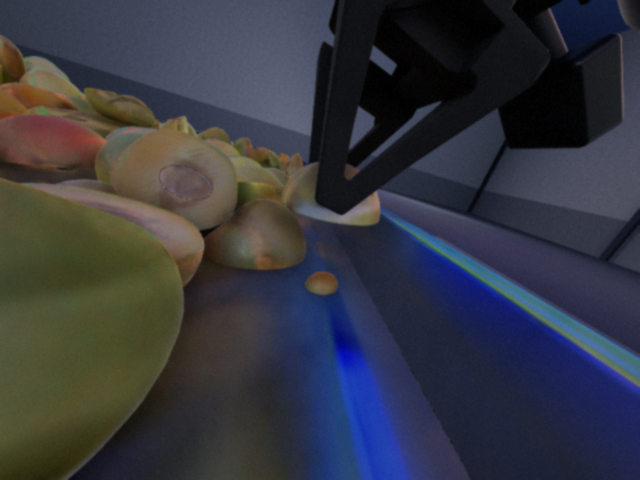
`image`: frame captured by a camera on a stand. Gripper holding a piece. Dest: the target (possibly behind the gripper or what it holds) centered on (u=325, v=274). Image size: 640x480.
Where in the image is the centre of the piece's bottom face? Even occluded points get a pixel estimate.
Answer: (329, 209)
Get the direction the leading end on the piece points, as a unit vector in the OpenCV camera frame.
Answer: [-0.19, 0.91, 0.36]
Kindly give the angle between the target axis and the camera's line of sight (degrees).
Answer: 61°
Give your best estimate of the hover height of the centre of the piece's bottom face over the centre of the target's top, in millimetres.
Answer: 40 mm
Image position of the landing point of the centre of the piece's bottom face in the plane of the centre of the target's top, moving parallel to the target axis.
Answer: (312, 268)
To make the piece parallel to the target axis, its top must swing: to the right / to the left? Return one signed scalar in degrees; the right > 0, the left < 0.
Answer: 4
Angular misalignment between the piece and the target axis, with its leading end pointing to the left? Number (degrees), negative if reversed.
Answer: -4
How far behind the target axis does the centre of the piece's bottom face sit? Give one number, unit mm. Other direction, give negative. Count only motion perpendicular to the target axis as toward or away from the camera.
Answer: 2
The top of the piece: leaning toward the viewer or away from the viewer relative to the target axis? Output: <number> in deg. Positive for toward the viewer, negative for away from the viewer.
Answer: 1
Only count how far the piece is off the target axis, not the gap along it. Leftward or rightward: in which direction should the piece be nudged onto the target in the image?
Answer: Rightward
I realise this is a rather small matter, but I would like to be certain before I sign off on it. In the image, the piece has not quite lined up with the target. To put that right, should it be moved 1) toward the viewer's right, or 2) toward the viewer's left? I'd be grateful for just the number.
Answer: 1
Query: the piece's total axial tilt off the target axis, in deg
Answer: 4°
